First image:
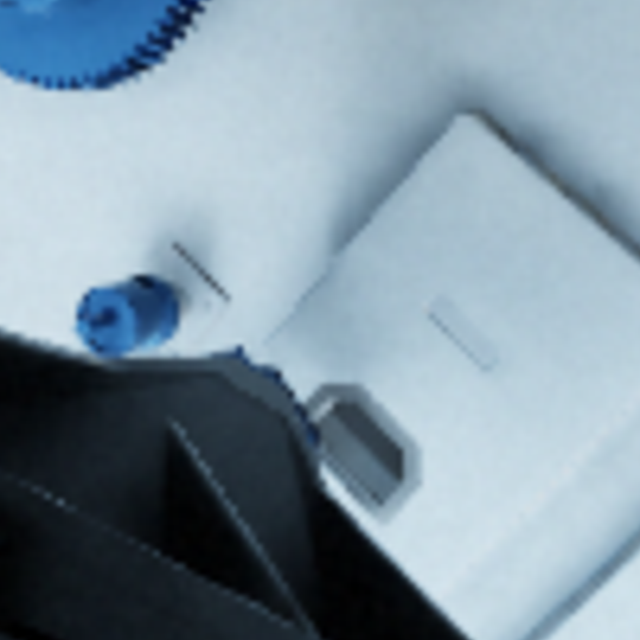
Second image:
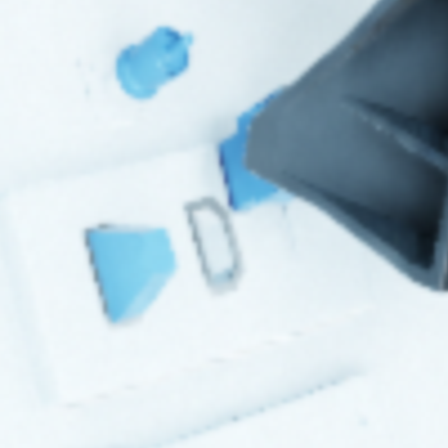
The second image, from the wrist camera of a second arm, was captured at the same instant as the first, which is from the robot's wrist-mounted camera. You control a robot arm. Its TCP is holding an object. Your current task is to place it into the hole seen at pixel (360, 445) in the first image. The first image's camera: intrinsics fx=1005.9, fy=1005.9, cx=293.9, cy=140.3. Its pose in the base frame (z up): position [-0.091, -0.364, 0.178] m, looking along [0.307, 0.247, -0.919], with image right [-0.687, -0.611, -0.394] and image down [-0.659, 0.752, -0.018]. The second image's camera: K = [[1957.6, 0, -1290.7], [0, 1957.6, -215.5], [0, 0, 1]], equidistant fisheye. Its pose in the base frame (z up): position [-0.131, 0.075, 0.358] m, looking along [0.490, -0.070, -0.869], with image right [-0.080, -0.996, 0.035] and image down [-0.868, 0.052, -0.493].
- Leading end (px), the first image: x=280, y=412
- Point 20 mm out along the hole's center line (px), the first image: x=316, y=479
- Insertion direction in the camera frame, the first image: [0.39, 0.02, 0.92]
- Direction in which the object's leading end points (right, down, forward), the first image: [0.42, 0.07, 0.91]
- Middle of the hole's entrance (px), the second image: x=216, y=245
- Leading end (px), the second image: x=234, y=179
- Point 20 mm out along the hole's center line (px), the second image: x=271, y=216
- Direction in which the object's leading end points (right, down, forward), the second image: [-0.06, 0.54, 0.84]
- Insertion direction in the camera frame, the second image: [-0.04, 0.49, 0.87]
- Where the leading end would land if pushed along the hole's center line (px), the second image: x=201, y=197
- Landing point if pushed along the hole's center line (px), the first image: x=309, y=396

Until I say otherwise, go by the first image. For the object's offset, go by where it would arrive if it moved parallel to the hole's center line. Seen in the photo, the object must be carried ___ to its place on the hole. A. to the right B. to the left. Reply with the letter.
A

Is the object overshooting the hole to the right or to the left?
left

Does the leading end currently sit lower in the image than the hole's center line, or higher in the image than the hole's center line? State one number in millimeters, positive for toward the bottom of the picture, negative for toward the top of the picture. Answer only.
-7.5

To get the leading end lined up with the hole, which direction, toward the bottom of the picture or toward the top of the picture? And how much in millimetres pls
Down, 7.5 mm
